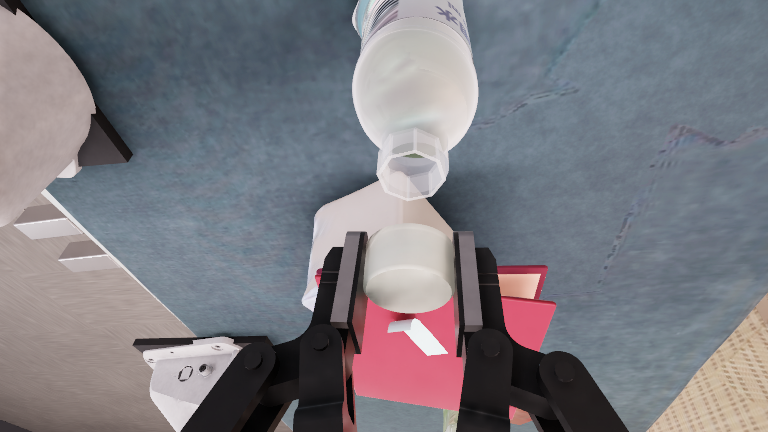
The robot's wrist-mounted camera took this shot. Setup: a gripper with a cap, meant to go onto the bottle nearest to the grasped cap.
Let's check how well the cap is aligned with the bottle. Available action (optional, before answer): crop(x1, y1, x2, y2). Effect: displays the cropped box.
crop(270, 130, 500, 360)
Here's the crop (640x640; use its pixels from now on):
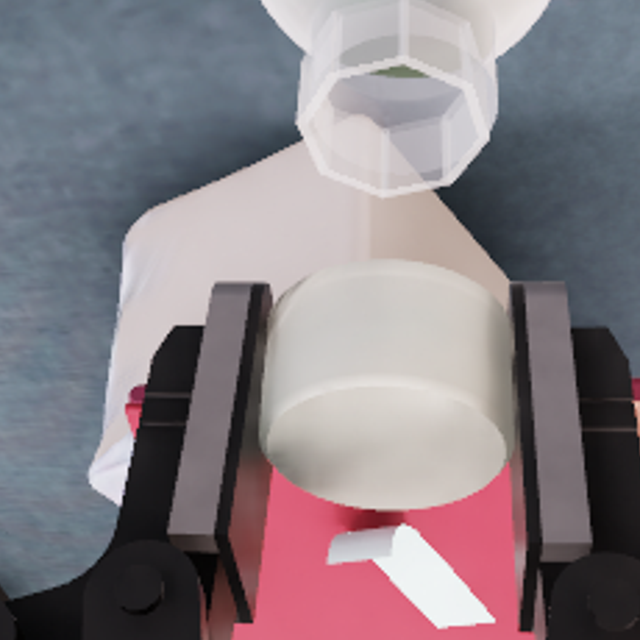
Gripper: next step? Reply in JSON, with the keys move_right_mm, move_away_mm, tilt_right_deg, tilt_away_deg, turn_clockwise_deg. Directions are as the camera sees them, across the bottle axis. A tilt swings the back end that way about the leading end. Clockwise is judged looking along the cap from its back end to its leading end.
{"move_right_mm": 0.3, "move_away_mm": -12.3, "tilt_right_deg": 1, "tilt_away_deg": -2, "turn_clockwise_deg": 0}
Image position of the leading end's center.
x=388, y=337
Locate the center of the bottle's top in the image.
x=392, y=131
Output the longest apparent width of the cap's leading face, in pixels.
246 px
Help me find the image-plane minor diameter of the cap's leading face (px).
144 px
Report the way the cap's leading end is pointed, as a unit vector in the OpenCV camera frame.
[0.06, -0.76, 0.65]
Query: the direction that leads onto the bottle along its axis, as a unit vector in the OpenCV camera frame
[0.05, -0.74, 0.67]
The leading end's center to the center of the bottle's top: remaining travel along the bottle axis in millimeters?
26 mm
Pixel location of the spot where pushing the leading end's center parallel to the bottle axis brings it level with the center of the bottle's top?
x=390, y=194
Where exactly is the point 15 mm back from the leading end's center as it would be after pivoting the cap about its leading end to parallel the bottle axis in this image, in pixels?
x=387, y=436
